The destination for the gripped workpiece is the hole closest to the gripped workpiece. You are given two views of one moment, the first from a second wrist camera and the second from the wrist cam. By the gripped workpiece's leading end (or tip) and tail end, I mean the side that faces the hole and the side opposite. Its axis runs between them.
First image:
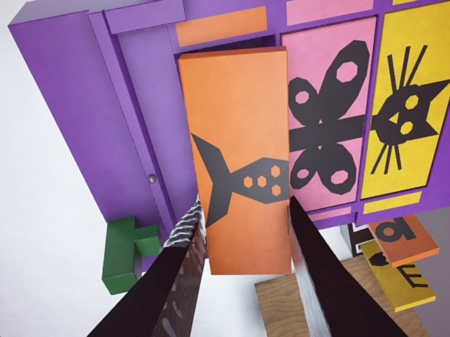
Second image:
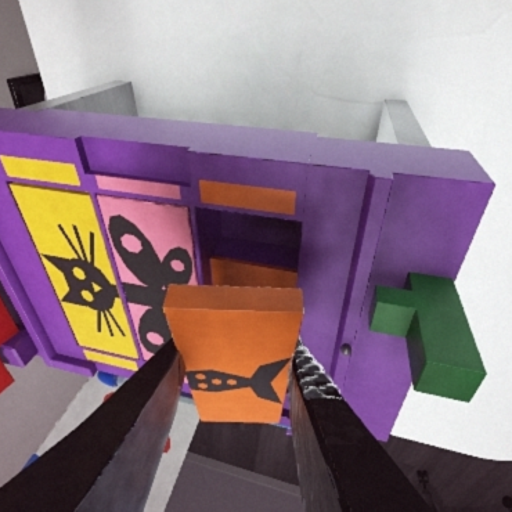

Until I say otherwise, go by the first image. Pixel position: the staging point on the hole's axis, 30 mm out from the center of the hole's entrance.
[255, 200]
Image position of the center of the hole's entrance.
[239, 151]
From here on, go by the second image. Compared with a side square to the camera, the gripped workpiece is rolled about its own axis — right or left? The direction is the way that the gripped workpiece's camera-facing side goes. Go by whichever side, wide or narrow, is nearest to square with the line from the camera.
Left
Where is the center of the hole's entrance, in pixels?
[248, 316]
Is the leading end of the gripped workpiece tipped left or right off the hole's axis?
Left
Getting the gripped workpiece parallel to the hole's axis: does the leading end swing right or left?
Right
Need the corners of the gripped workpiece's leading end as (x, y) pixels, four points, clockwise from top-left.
[168, 283], [302, 287], [279, 405], [202, 403]
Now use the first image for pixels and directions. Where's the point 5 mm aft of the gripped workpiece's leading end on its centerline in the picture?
[242, 179]
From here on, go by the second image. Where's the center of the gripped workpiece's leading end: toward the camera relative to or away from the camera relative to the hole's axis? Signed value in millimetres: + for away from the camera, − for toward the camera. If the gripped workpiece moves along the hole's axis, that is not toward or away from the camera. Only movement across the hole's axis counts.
2.6
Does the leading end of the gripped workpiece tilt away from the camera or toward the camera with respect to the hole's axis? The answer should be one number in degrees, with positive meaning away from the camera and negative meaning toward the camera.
-8.9
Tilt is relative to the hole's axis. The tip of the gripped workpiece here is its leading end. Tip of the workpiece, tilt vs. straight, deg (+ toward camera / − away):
8.9°
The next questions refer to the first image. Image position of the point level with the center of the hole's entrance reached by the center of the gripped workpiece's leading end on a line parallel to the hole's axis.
[235, 146]
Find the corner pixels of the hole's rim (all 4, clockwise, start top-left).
[172, 53], [275, 33], [285, 217], [215, 232]
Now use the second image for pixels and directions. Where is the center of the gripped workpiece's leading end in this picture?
[239, 361]
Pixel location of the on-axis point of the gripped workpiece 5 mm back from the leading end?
[238, 376]
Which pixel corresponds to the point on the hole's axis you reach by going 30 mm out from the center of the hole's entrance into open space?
[222, 390]
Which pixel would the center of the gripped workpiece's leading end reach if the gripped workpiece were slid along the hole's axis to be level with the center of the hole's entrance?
[252, 322]
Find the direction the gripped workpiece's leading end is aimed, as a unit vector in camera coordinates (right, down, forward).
[0.01, -0.69, 0.73]
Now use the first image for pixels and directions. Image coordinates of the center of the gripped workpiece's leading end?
[243, 172]
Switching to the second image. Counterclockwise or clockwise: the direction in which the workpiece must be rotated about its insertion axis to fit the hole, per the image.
counterclockwise
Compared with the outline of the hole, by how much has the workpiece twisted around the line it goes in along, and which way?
Clockwise, 2.6°.
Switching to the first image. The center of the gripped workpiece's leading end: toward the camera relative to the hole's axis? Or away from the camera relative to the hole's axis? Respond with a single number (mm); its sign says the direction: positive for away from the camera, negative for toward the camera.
-3.2
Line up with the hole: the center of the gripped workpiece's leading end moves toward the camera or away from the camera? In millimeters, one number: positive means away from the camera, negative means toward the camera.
3.2
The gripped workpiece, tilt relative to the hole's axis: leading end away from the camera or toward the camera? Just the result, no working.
Away
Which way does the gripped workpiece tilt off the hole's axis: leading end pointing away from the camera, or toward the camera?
Away
